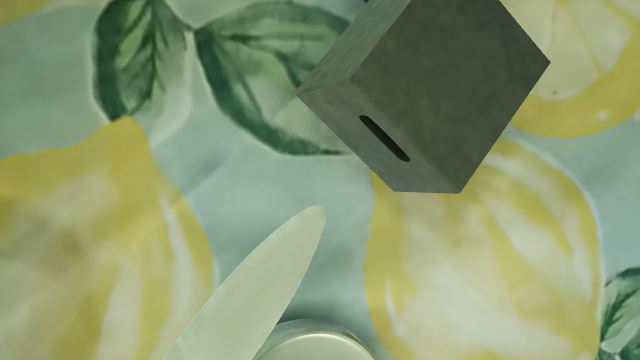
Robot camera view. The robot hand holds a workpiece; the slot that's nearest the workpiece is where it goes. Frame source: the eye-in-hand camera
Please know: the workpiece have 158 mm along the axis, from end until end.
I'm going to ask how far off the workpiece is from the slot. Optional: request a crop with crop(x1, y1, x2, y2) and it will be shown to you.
crop(150, 30, 480, 360)
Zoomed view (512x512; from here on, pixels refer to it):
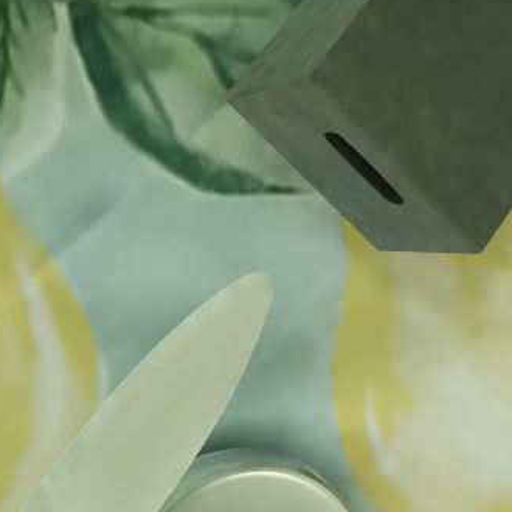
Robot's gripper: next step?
Swing the workpiece's back end 12.5° away from the camera, pivoting on its leading end. Shift the workpiece 1.7 mm right and 2.3 mm toward the camera. Then guide it straight in.
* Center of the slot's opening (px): (364, 168)
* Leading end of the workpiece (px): (265, 276)
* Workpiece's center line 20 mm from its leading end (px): (170, 404)
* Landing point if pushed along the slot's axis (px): (349, 165)
